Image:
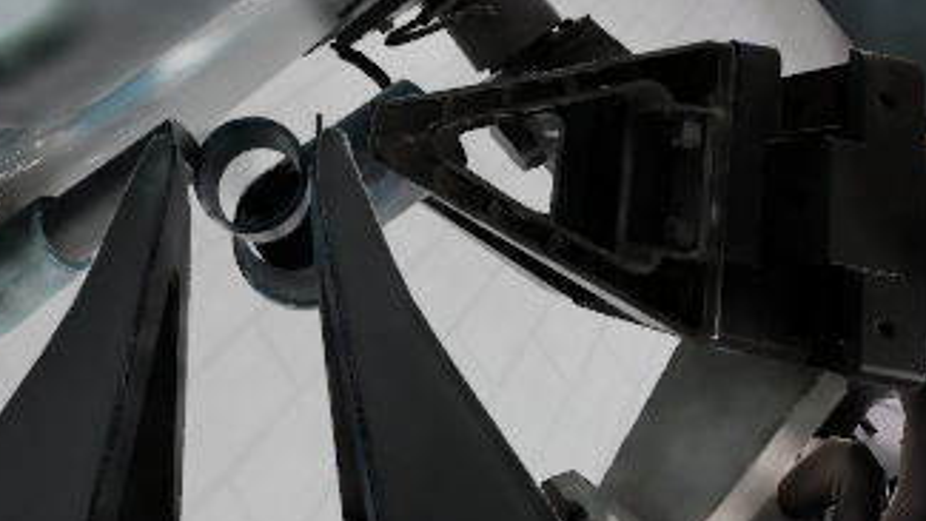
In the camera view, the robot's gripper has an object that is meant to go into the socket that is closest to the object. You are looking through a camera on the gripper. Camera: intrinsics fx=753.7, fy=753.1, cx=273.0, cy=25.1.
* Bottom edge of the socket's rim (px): (304, 301)

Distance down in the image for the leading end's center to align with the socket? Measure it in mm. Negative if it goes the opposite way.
8.3

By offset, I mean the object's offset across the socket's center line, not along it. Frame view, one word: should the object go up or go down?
down
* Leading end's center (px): (261, 191)
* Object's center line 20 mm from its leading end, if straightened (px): (264, 193)

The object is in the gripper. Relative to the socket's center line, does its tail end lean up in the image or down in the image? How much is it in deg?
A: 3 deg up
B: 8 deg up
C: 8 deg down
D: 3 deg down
B

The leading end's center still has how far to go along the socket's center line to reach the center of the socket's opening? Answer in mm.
Can't tell exactly when looking along the axis: roughly 0 to 9 mm. A side view would settle it.
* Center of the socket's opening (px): (304, 235)
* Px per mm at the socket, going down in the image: 5.4
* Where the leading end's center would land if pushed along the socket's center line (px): (260, 191)

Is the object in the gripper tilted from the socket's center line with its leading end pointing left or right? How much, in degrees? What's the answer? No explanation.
Right, 6 deg

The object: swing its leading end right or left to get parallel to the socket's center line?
Left
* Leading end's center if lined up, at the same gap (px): (304, 235)
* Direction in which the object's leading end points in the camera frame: [0.06, 0.33, 0.94]
